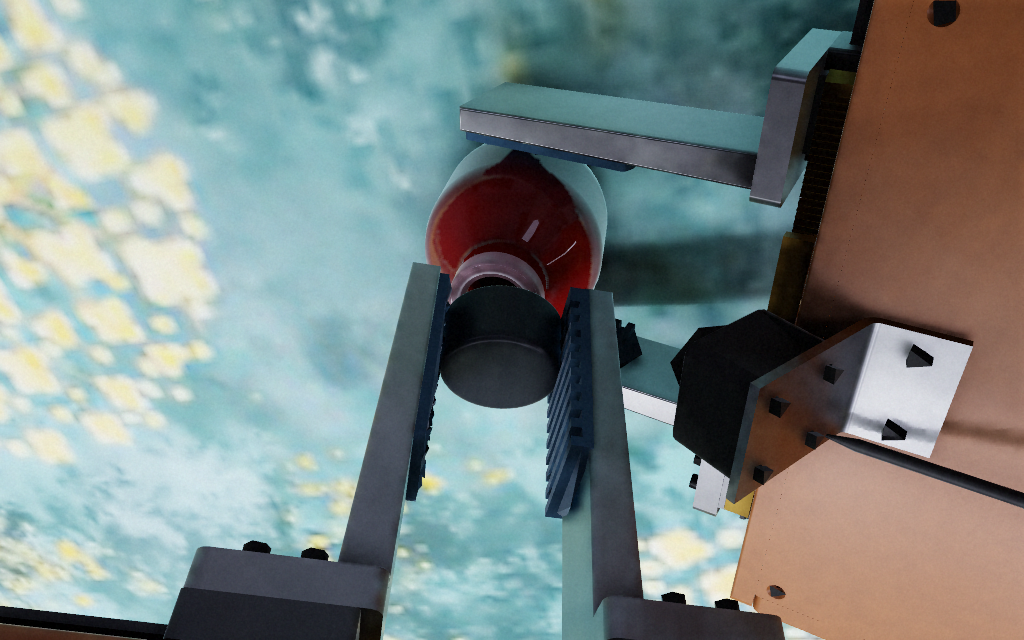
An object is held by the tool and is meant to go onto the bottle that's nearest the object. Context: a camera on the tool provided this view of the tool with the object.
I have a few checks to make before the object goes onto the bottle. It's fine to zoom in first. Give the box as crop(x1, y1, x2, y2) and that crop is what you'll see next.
crop(410, 210, 650, 450)
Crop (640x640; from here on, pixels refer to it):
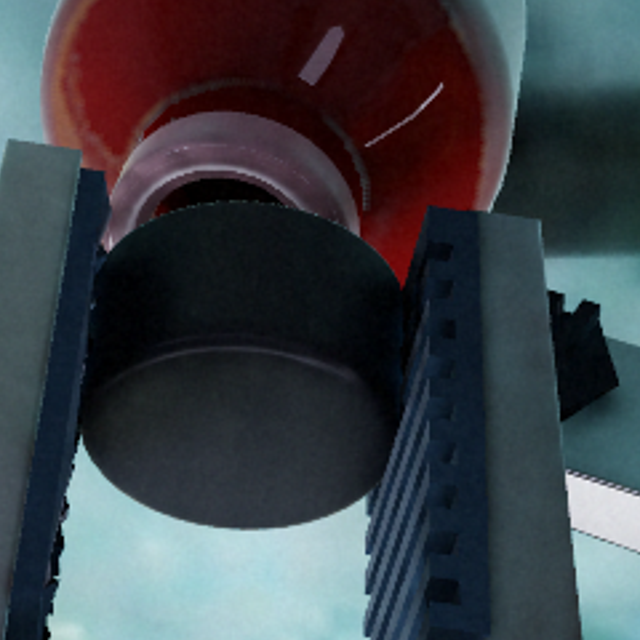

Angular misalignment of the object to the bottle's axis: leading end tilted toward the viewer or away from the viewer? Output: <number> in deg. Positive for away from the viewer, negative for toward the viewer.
-14

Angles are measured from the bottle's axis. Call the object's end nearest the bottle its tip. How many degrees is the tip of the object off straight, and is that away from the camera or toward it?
14°, toward the camera

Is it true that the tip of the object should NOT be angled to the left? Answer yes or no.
yes

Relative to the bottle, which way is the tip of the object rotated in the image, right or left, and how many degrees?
Left, 10 degrees

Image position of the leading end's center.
[248, 308]

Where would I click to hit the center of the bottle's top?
[226, 256]

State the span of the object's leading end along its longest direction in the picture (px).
315 px

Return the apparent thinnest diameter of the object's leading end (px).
206 px

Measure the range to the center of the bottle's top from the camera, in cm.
18.3 cm

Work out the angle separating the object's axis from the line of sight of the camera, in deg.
49°

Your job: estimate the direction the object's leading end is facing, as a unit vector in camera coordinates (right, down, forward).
[0.05, -0.75, 0.66]

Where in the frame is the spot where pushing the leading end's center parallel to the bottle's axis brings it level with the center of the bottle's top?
[262, 260]

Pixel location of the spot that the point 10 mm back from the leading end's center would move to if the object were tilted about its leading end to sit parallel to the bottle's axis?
[226, 377]
